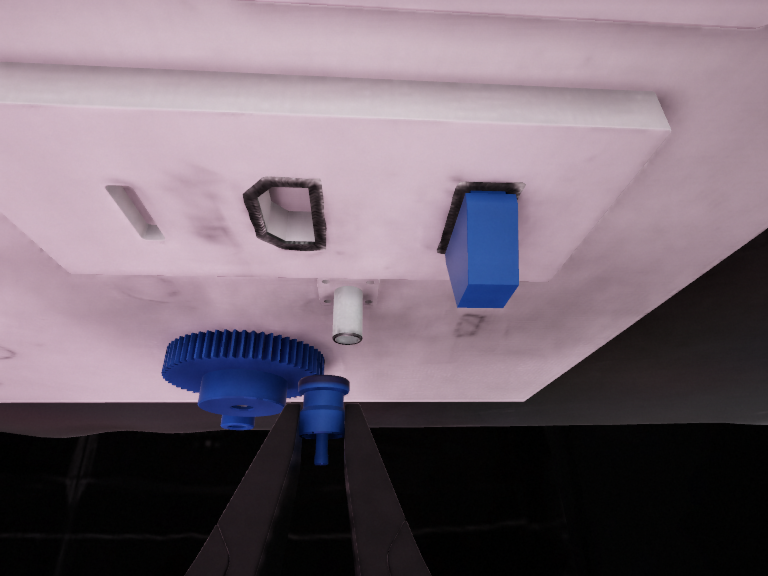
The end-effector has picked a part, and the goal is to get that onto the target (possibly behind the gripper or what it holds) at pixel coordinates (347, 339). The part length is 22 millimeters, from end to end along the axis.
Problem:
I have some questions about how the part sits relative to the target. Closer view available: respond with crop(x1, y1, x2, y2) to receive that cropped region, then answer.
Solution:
crop(220, 310, 430, 520)
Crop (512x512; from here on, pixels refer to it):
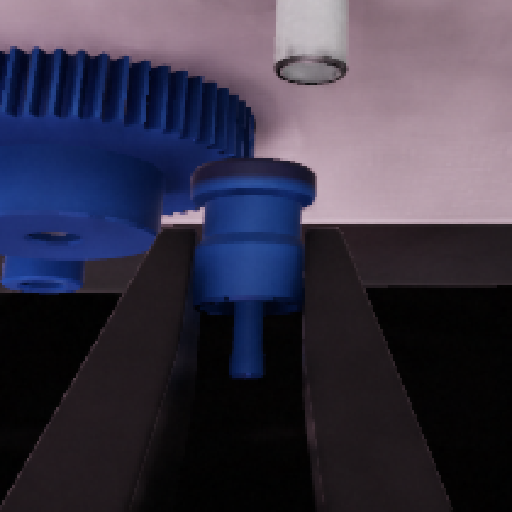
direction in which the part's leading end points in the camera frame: [-0.02, -0.90, 0.43]
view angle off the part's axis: 76°
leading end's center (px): (254, 172)
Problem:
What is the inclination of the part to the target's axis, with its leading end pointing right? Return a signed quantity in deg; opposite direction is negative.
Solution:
0
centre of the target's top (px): (310, 73)
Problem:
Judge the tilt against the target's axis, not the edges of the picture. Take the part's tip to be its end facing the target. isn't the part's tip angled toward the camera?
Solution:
yes
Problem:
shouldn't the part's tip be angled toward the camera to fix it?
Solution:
no
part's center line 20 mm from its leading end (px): (247, 356)
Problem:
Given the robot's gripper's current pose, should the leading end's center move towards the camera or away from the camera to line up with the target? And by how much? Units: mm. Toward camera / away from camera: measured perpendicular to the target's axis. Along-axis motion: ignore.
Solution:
towards, 8.4 mm
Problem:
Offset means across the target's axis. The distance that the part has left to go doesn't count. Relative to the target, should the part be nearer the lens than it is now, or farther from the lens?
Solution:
Nearer
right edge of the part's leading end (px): (316, 173)
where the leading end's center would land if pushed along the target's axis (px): (257, 97)
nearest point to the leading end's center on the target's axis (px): (308, 151)
